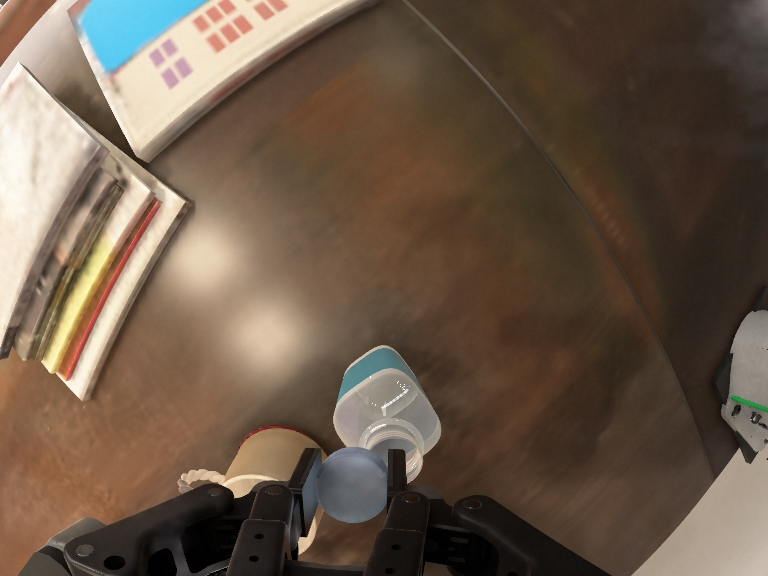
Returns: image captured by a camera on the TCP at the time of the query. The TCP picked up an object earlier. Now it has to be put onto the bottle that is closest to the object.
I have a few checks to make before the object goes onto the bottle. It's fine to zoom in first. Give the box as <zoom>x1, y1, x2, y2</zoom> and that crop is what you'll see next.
<zoom>220, 366, 430, 576</zoom>
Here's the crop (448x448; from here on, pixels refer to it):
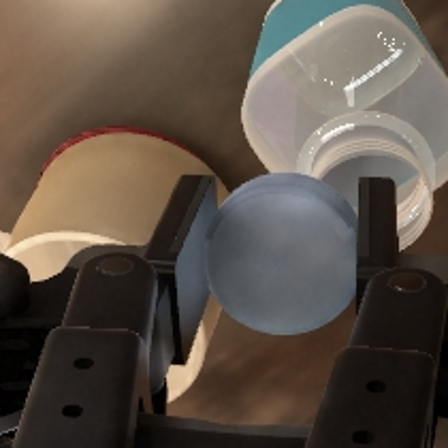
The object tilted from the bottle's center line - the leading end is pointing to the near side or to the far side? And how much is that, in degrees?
far side, 16°
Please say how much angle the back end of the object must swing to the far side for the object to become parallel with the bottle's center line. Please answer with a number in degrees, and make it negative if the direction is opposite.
16
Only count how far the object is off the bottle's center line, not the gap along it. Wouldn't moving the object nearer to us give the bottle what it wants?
Yes
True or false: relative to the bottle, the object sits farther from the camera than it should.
True
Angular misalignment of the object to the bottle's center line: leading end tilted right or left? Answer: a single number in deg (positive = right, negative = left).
2
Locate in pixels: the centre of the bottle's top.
[370, 206]
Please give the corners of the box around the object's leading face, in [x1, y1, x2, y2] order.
[212, 171, 363, 314]
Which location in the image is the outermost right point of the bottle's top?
[434, 202]
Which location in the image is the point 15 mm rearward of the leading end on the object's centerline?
[280, 261]
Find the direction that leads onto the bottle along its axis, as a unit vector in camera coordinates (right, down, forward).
[-0.04, -0.01, 1.00]
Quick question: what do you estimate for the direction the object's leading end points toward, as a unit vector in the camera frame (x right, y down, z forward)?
[0.00, 0.27, 0.96]
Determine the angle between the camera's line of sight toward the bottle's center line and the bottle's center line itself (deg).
26°
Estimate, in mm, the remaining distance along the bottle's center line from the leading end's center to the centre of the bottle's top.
8.5 mm
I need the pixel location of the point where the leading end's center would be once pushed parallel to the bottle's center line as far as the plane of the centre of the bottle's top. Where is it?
[288, 225]
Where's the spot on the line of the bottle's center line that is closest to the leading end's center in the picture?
[373, 224]
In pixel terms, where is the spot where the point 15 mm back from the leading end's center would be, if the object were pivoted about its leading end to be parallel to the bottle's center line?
[285, 281]
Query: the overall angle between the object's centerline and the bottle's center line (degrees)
16°
